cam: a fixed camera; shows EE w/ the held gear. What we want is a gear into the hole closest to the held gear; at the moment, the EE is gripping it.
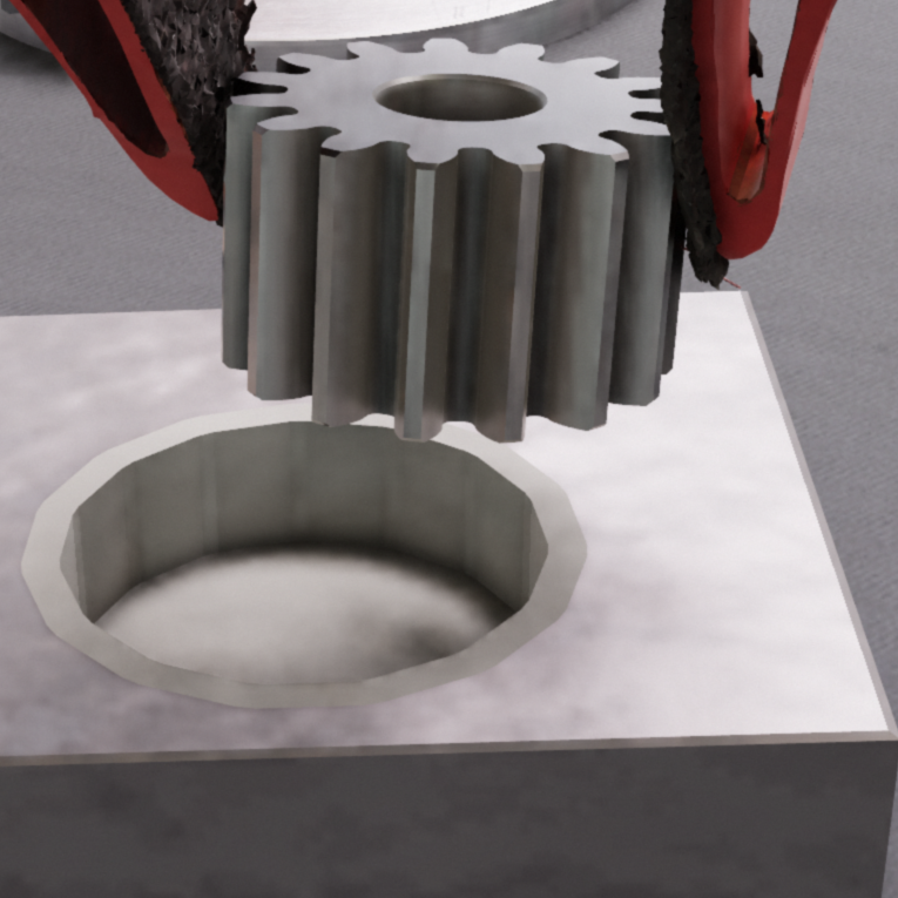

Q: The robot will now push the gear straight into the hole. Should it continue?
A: No. Tilt the gear's rear end 3 degrees left and 8 degrees toward the camera, pivoting on its lower end. Shift the gear 13.9 mm left. Then push it straight in.
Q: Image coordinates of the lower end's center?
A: [444, 358]
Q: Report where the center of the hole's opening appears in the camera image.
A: [302, 543]
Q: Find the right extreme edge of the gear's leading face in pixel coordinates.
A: [671, 365]
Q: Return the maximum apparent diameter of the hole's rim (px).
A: 485 px
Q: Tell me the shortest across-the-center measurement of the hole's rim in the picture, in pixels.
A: 261 px
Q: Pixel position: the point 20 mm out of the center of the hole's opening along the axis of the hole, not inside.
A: [298, 366]
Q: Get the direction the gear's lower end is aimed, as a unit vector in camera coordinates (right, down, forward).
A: [-0.01, 0.89, 0.45]
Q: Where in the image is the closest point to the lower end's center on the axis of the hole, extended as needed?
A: [297, 361]
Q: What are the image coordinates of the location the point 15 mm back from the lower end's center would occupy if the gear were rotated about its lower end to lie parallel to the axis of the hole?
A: [446, 214]
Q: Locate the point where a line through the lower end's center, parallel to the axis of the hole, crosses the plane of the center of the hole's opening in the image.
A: [443, 540]
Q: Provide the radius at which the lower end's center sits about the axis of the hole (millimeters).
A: 13.9 mm
